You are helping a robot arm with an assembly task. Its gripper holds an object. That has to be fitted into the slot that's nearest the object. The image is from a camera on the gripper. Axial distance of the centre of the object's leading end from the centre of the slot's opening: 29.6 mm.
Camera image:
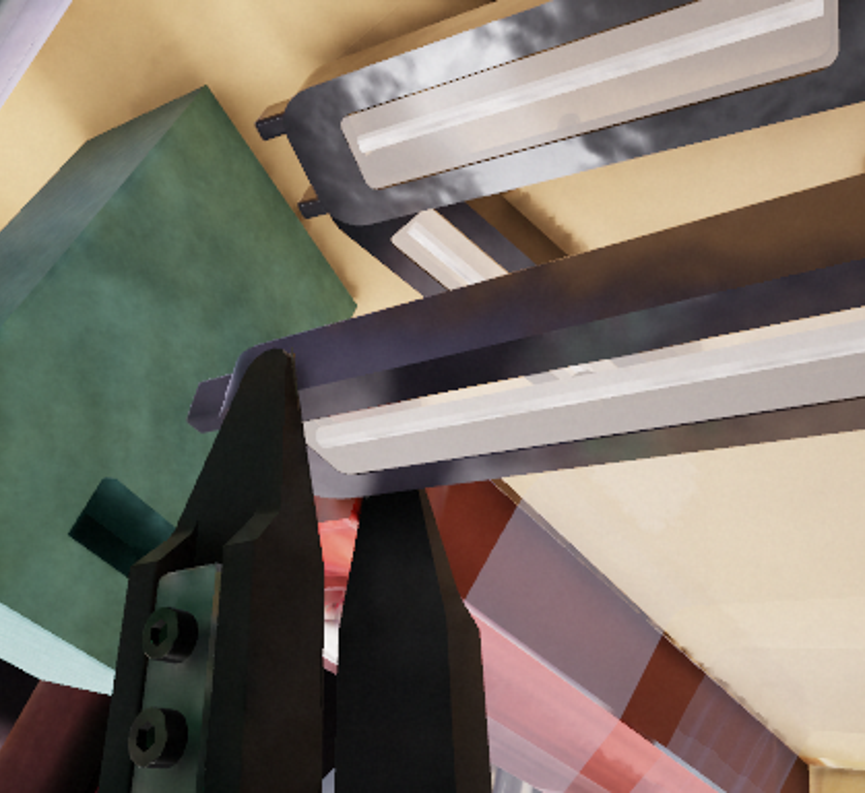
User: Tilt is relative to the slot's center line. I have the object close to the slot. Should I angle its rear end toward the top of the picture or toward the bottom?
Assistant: Bottom
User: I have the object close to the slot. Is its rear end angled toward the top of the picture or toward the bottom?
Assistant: Top
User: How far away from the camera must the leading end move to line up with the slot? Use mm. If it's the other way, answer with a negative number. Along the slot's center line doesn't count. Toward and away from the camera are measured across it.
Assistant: 4.1
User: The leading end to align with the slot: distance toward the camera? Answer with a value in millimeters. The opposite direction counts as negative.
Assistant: -4.1
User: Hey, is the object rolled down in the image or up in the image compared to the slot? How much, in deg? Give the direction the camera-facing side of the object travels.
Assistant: 7° down
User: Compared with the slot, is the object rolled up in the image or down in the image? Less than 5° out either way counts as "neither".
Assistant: down
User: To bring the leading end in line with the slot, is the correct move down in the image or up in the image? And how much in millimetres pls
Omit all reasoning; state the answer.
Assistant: 20.5 mm down
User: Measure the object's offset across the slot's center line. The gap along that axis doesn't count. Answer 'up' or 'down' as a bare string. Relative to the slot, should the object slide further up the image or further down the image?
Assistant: down
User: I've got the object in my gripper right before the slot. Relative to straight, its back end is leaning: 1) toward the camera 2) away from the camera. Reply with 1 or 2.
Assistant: 2
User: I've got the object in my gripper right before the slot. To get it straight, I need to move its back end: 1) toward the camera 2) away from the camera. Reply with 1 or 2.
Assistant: 1
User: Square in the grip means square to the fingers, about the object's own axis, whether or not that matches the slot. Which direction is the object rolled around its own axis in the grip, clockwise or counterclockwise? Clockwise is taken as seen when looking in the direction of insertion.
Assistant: clockwise
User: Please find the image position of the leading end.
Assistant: (236, 437)
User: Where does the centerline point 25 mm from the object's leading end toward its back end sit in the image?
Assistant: (350, 413)
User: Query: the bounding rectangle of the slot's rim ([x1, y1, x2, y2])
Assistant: [67, 471, 210, 616]
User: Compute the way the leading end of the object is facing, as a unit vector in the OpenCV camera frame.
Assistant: [-0.84, 0.18, 0.50]
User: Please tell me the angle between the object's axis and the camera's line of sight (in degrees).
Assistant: 48
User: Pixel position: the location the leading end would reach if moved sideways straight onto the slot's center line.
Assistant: (252, 551)
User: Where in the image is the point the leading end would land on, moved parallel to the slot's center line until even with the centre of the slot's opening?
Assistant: (131, 445)
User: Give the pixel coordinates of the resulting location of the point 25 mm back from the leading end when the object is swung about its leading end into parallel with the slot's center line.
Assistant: (348, 428)
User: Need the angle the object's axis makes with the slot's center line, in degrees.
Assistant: 6
